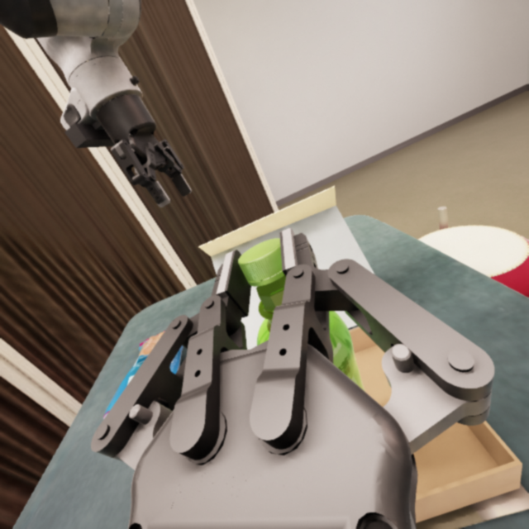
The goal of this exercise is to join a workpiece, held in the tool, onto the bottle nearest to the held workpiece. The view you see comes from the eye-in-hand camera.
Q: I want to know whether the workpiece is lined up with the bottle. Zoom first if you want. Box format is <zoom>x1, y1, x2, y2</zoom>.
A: <zoom>210, 240, 310, 340</zoom>
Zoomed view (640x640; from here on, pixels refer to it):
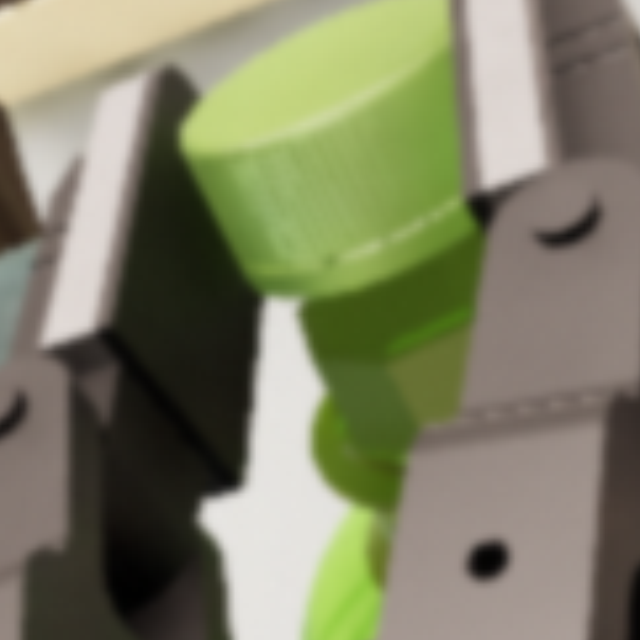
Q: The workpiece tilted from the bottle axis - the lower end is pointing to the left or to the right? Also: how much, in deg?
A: 1 deg right
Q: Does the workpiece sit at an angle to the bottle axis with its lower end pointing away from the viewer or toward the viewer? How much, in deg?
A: 7 deg toward
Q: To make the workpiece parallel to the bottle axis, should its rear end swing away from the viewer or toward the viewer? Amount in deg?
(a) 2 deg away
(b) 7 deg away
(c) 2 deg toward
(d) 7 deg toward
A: d
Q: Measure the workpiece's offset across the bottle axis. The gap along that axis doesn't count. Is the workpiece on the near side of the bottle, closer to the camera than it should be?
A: Yes
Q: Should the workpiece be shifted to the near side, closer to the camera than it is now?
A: No
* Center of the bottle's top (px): (407, 284)
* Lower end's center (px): (390, 207)
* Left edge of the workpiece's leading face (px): (248, 279)
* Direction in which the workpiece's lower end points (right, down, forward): [0.43, 0.84, 0.33]
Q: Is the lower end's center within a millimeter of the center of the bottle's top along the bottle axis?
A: No
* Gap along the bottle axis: 0.0109 m
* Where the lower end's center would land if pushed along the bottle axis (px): (433, 295)
